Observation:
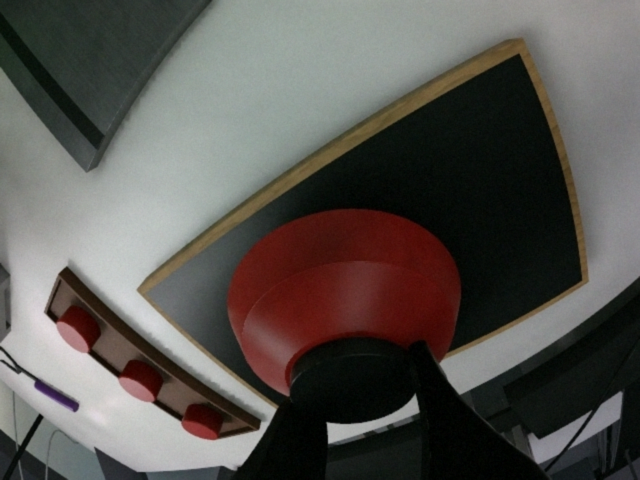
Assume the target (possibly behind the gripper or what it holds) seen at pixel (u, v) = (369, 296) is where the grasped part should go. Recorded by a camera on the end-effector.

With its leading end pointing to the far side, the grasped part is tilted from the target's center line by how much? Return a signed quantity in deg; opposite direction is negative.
0
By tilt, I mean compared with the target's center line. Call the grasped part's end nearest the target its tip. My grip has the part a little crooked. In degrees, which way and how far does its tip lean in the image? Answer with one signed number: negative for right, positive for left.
5°
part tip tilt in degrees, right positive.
-5
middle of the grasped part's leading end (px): [346, 319]
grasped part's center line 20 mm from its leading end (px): [350, 353]
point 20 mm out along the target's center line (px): [371, 325]
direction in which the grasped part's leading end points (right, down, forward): [-0.01, -0.49, 0.87]
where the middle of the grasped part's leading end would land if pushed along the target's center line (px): [347, 294]
